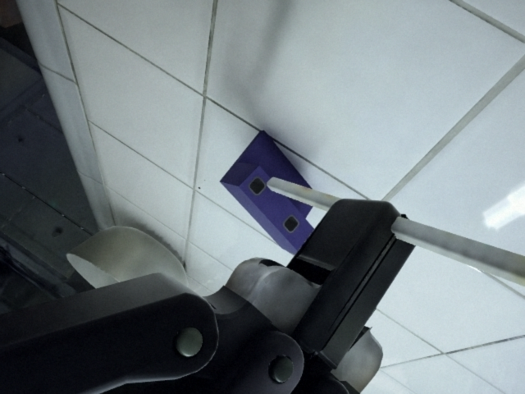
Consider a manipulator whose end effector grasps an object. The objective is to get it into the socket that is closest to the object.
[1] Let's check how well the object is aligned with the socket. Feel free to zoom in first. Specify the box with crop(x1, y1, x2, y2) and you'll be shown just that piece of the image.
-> crop(220, 140, 320, 240)
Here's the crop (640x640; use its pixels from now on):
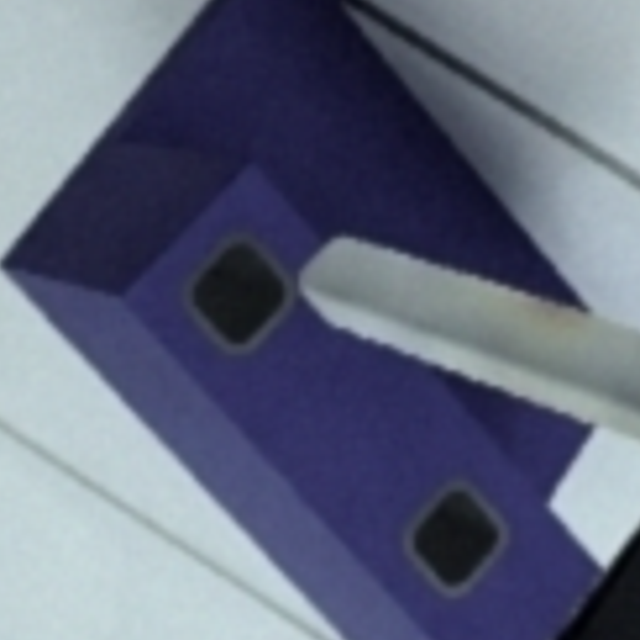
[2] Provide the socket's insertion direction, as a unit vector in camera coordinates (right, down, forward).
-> [-0.41, -0.11, 0.91]
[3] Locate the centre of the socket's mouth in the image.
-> (239, 293)
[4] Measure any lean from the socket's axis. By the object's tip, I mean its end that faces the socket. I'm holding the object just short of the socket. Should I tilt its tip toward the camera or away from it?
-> Toward the camera.
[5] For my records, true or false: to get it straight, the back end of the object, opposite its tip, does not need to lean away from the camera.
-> False
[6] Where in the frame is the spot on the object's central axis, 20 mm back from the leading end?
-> (450, 319)
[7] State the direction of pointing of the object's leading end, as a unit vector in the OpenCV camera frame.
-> [-0.30, -0.14, 0.94]
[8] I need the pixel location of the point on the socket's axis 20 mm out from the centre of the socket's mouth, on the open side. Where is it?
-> (363, 322)
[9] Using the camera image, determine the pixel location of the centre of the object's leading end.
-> (341, 280)
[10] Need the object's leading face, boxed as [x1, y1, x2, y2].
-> [291, 228, 389, 332]
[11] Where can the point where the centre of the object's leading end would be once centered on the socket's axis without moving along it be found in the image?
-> (338, 316)
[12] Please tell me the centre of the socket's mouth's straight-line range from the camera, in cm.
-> 19.5 cm
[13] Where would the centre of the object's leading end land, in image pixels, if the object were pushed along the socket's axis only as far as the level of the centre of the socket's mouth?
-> (242, 260)
